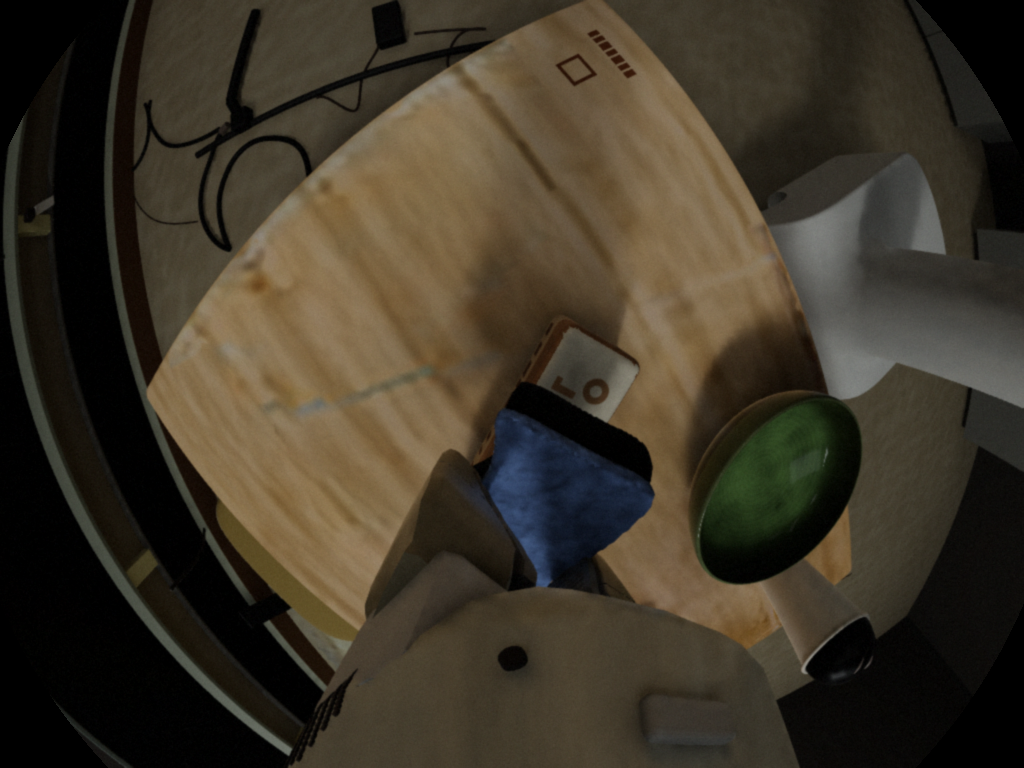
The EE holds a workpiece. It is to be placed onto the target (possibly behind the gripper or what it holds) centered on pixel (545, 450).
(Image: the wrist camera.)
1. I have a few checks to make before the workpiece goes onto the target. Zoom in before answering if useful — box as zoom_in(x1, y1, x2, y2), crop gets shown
zoom_in(320, 170, 720, 570)
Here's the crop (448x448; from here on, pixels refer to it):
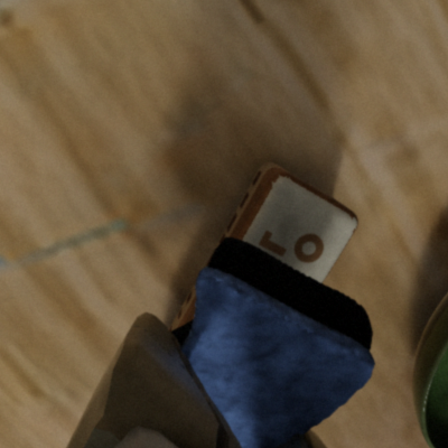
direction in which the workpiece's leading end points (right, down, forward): [0.26, -0.33, 0.91]
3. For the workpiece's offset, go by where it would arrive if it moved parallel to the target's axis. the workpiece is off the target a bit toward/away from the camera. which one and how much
toward, 2 mm
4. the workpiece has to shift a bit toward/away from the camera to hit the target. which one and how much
away, 2 mm
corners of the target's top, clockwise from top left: [281, 177], [358, 223], [227, 419], [156, 390]
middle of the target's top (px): [252, 314]
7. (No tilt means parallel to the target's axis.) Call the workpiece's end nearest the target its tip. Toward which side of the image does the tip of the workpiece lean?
Right
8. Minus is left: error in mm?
-10 mm
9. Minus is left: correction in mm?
10 mm
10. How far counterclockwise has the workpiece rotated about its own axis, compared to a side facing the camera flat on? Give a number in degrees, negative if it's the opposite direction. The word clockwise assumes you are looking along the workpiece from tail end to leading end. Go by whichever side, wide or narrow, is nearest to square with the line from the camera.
-11
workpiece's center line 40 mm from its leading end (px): [217, 404]
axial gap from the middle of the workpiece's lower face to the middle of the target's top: 40 mm
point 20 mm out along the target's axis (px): [255, 331]
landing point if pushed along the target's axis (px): [234, 314]
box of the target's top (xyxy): [156, 177, 358, 419]
